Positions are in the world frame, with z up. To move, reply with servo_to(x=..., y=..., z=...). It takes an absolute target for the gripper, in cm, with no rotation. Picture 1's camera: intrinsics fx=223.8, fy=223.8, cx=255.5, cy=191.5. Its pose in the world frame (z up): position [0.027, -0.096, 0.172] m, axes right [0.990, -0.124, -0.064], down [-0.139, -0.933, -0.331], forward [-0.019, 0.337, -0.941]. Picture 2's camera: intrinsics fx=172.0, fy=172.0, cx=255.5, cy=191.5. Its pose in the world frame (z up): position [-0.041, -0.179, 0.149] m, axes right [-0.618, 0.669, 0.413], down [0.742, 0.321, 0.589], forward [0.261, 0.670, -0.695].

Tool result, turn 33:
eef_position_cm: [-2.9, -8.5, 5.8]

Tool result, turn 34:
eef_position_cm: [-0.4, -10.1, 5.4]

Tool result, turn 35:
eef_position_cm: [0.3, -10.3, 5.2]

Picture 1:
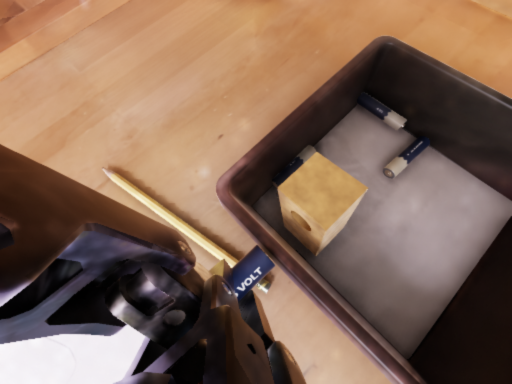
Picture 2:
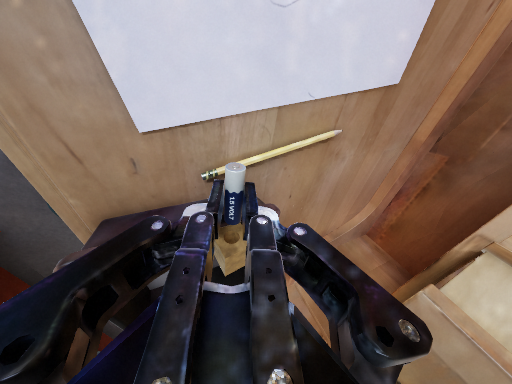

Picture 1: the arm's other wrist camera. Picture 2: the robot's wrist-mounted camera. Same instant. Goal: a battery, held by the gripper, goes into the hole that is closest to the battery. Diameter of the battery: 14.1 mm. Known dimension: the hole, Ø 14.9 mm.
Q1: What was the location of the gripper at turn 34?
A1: [-0.4, -10.1, 5.4]
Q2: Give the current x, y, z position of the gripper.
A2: [0.3, -10.3, 5.2]
